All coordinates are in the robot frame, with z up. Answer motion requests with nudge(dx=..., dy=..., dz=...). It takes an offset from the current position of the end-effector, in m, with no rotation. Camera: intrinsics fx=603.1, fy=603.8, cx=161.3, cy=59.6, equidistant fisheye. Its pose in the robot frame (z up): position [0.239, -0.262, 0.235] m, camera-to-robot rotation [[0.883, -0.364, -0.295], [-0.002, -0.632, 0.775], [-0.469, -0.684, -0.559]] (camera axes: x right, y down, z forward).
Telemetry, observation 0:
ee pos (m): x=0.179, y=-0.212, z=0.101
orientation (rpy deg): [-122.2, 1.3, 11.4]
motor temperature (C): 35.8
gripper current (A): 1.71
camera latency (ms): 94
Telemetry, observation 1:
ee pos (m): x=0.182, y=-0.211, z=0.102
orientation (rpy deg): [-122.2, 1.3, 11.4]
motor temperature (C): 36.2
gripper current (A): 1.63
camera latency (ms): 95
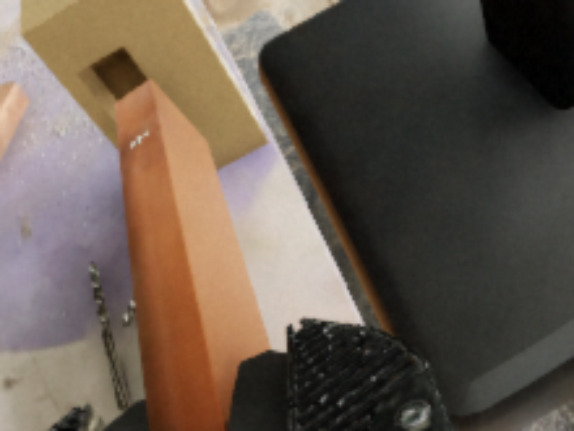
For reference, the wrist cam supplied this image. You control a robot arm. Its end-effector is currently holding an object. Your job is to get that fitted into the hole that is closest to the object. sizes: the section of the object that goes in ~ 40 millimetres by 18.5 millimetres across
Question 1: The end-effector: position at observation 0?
x=0.179, y=-0.212, z=0.101
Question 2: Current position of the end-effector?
x=0.182, y=-0.211, z=0.102
